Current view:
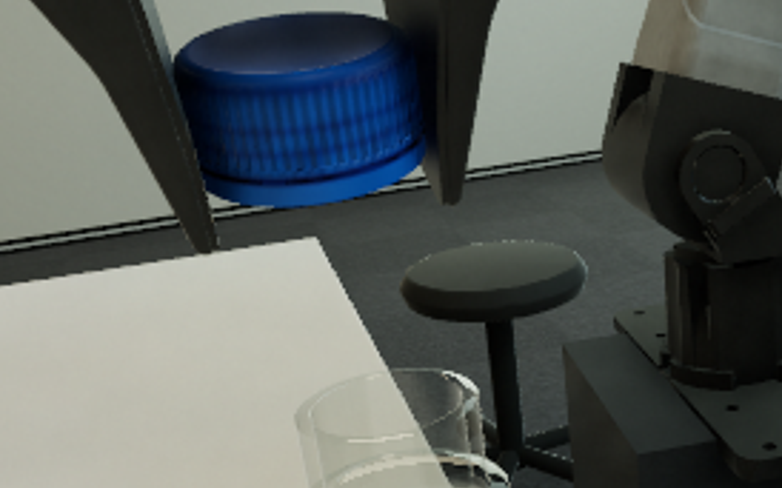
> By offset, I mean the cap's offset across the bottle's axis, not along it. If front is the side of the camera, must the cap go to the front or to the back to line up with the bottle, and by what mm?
To the front, 9.0 mm.

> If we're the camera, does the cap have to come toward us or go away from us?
toward us

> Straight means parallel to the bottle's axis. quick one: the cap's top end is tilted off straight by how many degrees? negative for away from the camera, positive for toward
+13°

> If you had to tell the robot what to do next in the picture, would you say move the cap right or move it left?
I'd say move it right.
